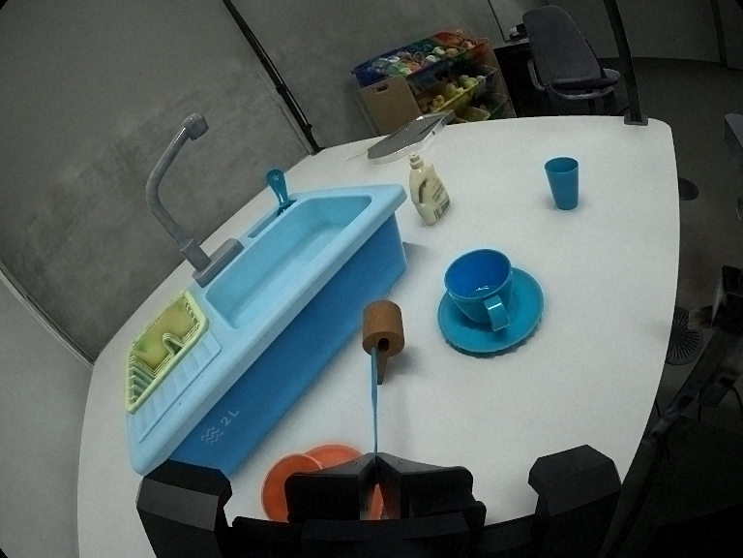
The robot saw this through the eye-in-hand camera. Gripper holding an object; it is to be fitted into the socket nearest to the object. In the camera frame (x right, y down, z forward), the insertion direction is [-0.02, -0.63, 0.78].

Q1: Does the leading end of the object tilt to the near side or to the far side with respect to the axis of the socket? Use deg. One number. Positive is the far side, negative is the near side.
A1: -0.3

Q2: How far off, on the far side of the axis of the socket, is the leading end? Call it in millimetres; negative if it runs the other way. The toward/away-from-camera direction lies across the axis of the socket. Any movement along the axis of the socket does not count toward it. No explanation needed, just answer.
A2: 1

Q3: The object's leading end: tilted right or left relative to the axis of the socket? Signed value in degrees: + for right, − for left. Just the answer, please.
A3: 0.3
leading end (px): (373, 348)
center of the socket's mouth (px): (383, 345)
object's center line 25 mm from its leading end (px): (374, 375)
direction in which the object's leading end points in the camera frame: [-0.01, -0.63, 0.78]
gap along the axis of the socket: 2 mm
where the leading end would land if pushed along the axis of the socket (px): (373, 346)
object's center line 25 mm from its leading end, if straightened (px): (374, 375)
